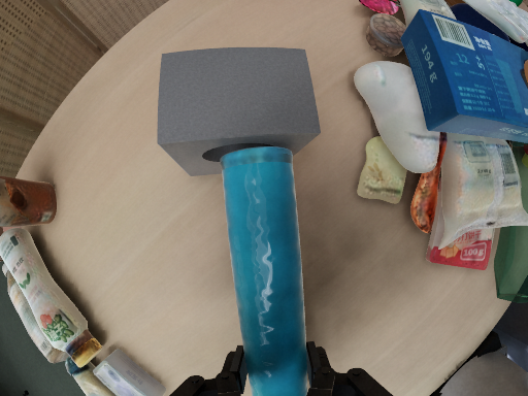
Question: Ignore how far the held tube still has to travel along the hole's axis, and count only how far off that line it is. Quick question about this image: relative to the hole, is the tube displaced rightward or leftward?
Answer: It's displaced rightward.

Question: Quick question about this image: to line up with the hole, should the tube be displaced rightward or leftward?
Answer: It should be displaced leftward.

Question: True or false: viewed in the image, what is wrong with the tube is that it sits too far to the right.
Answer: True

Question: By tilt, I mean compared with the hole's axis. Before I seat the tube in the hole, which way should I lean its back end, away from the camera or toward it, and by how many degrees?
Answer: Toward the camera, by 1.7 degrees.

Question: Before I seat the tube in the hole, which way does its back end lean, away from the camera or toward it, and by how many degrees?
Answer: Away from the camera, by 1.7 degrees.
